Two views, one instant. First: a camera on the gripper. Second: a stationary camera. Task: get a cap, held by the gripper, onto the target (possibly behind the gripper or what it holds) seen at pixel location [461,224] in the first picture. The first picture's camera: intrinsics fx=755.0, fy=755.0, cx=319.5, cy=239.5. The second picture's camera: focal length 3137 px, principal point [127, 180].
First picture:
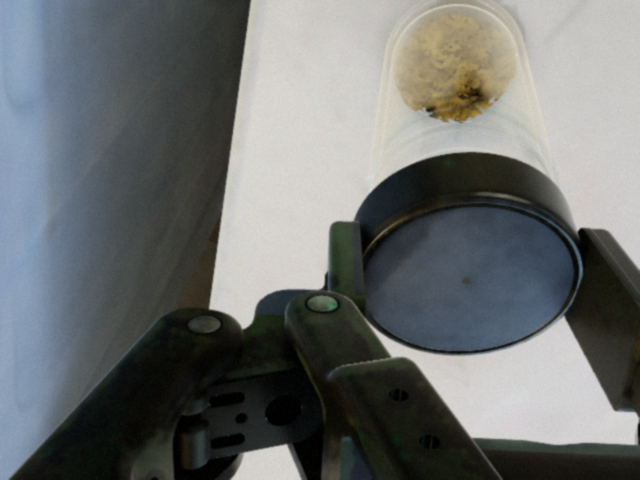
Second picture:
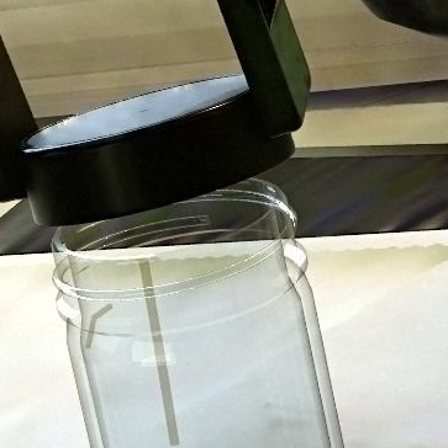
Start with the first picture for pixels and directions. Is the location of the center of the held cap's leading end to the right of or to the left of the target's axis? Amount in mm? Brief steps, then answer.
Leading end at [459, 239], target at [461, 224]
Gap along the axis ≈ 5.8 mm
Pushed straight on, it lands at [459, 225]
Its miss has a component of 2.4 px to the left
Scale that way ≈ 4.33 px/mm
Offset = 2.4 / 4.33 = 0.6 mm
Answer: 0.6 mm left
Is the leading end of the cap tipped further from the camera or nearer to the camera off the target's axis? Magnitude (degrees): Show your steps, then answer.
If it were straight, the cap would be seen about 35° from end-on
It's seen about 43° from end-on
Its back end leans 43 - 35 = 8° further from the camera, so its leading end points nearer to the camera
Answer: 8° nearer
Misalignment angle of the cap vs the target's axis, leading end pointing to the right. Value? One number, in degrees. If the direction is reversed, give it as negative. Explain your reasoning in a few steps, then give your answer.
Leading end at [459, 239]
10 mm back along its center line: [464, 270]
If it were straight, that would be at [460, 265]
The difference has a component of 4.1 px to the right
At about 4.66 px/mm, that's 4.1 / 4.66 = 0.9 mm
Its back end leans asin(0.9 / 10) = 5° that way, so its leading end points to the left
Answer: -5
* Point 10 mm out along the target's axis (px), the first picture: [462, 249]
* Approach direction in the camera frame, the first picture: [0.14, -0.57, 0.81]
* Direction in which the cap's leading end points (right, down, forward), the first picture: [0.03, -0.68, 0.73]
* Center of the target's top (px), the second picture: [167, 215]
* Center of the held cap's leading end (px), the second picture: [165, 184]
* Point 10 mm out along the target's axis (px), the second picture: [157, 164]
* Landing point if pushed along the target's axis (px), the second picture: [170, 214]
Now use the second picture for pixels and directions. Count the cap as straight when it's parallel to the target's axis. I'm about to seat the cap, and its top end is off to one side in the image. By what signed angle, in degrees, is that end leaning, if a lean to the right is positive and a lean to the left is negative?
-4°
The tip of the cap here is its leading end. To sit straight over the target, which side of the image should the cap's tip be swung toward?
Left
